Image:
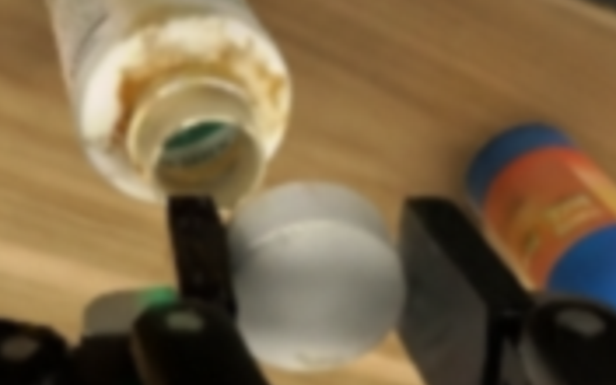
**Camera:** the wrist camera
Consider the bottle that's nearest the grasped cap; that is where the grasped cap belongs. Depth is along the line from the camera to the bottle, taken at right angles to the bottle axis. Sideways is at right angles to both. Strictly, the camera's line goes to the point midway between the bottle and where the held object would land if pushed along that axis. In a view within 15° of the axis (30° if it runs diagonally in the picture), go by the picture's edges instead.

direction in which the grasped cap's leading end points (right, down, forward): [0.01, -0.49, 0.87]
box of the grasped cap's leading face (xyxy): [211, 179, 390, 329]
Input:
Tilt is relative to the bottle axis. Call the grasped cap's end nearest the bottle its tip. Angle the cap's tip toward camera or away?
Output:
toward
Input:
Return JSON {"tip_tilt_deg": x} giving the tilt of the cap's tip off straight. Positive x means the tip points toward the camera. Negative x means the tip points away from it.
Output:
{"tip_tilt_deg": -4}
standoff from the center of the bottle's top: 33 mm
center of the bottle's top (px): (208, 168)
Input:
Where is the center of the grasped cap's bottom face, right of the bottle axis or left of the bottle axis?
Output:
right
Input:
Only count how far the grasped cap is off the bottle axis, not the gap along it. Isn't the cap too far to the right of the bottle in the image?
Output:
Yes
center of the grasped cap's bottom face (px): (301, 257)
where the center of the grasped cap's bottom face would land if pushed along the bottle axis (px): (248, 147)
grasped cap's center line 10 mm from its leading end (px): (313, 295)
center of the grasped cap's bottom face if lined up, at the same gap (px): (253, 280)
